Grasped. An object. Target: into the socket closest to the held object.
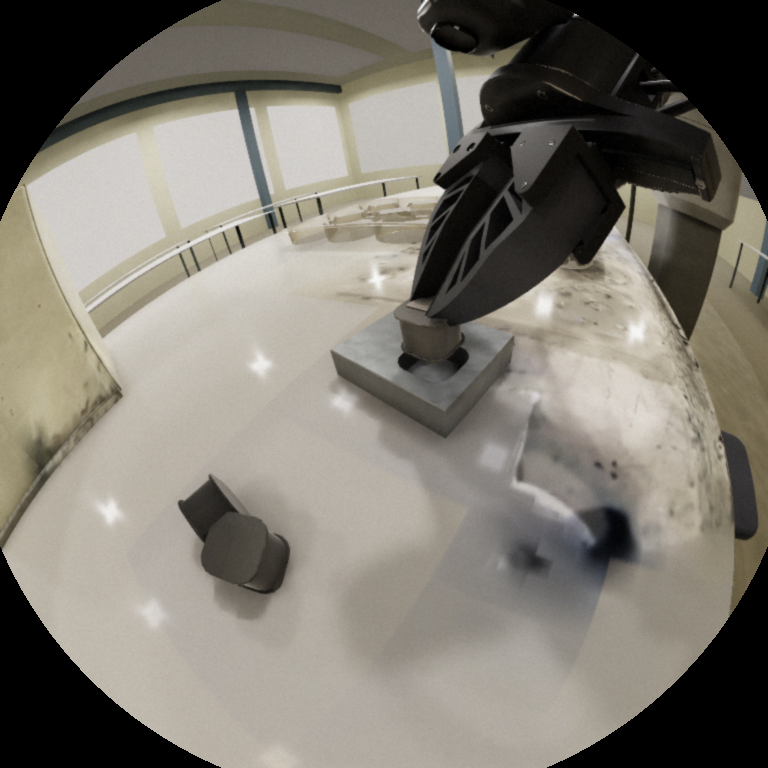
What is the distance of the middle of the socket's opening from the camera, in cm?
14.7 cm
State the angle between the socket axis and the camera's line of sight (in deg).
52.7
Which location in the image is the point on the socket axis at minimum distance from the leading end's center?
(432, 340)
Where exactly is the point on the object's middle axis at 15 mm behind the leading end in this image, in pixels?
(429, 316)
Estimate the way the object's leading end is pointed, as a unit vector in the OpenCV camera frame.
[0.22, 0.71, 0.67]
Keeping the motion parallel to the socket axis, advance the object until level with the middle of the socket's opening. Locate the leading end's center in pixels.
(434, 359)
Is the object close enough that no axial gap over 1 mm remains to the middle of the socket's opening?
no
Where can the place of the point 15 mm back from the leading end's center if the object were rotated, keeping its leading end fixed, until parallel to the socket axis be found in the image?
(431, 315)
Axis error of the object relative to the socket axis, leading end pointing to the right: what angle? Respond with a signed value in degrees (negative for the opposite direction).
4.0
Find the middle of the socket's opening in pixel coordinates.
(433, 357)
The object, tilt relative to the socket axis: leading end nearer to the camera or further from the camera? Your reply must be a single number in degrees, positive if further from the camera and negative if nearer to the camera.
1.6
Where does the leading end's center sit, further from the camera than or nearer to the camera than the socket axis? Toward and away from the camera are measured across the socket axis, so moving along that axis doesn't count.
nearer
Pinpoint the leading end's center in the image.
(433, 342)
